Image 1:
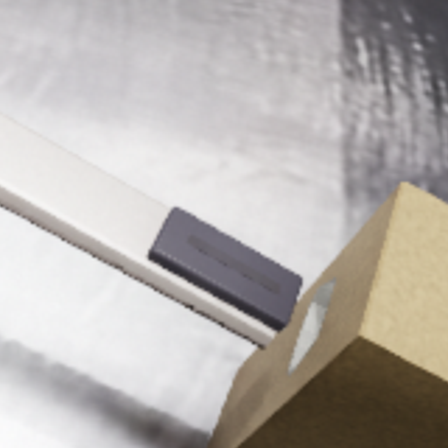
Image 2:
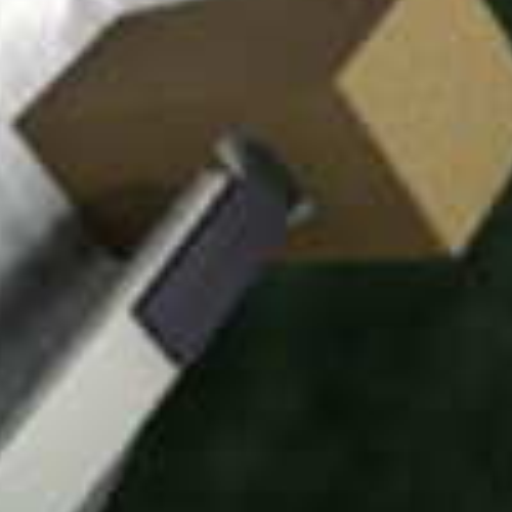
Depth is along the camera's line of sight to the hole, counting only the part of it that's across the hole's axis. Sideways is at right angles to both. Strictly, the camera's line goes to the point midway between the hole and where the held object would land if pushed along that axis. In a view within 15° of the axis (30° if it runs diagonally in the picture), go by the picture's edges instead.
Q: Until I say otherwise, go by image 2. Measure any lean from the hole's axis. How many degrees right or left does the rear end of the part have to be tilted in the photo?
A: 2° left.
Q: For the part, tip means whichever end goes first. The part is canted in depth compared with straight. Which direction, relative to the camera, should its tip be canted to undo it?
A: Toward the camera
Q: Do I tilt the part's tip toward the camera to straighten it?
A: Yes.
